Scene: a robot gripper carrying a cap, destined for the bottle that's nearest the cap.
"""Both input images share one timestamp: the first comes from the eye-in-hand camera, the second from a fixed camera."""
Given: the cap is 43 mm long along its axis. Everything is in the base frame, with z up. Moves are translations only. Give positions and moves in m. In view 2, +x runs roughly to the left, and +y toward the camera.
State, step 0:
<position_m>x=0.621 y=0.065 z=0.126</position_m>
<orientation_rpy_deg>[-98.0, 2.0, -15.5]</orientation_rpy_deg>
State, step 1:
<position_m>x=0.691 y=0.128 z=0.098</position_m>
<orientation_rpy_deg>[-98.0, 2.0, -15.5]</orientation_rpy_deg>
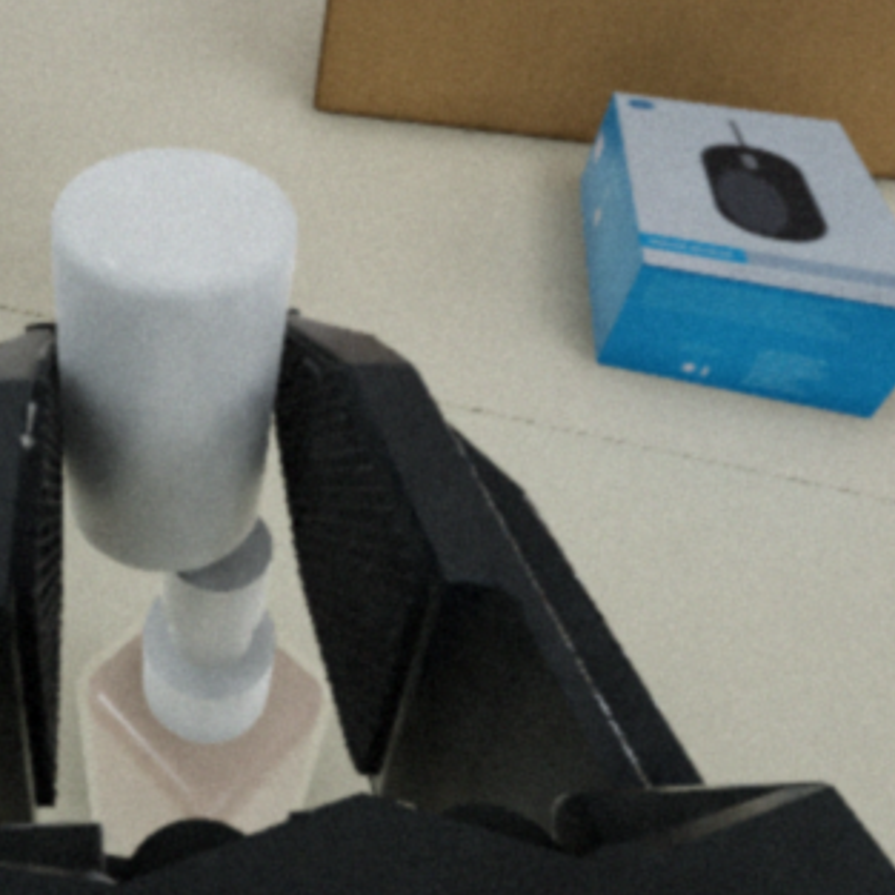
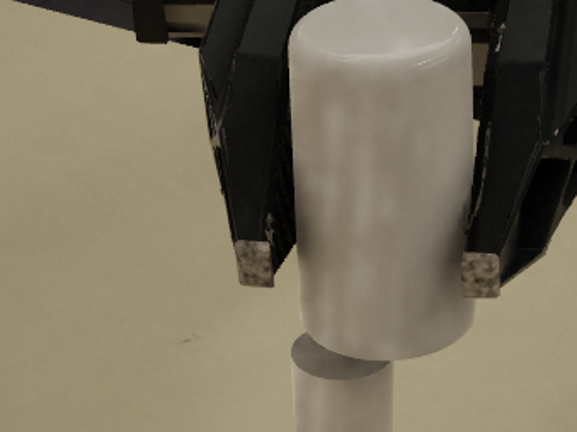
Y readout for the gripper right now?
0.128
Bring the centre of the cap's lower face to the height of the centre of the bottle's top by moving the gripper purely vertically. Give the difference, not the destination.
x=0.000 y=0.000 z=-0.007
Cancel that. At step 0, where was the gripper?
x=0.621 y=0.065 z=0.126
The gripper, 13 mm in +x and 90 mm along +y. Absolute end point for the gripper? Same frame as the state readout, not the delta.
x=0.704 y=0.218 z=0.098
